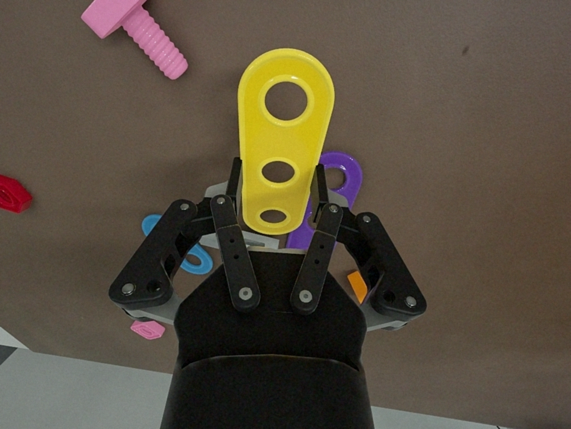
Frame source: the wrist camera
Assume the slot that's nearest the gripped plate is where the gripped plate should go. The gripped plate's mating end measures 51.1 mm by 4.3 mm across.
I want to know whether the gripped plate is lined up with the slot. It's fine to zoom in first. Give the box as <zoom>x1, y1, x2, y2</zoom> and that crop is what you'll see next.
<zoom>140, 0, 410, 270</zoom>
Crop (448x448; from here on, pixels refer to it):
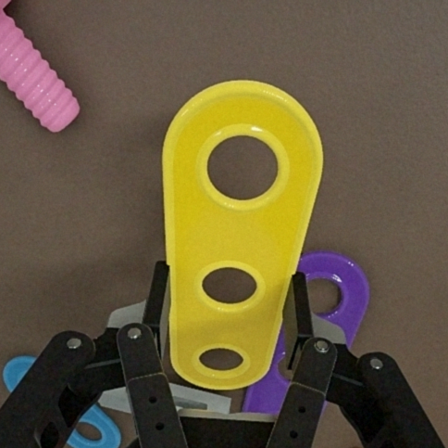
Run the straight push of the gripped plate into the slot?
Not yet. Tilt the gripped plate's rear end 3° left and 12° towards the camera, pivoting on its leading end. Turn it 12° clockwise, as seen from its rear end. Shift the gripped plate 31 mm left and 6 mm away from the camera. Then guide it straight in.
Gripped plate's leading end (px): (218, 387)
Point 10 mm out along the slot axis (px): (164, 393)
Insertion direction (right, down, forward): [-0.08, 0.43, 0.90]
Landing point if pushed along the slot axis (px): (217, 403)
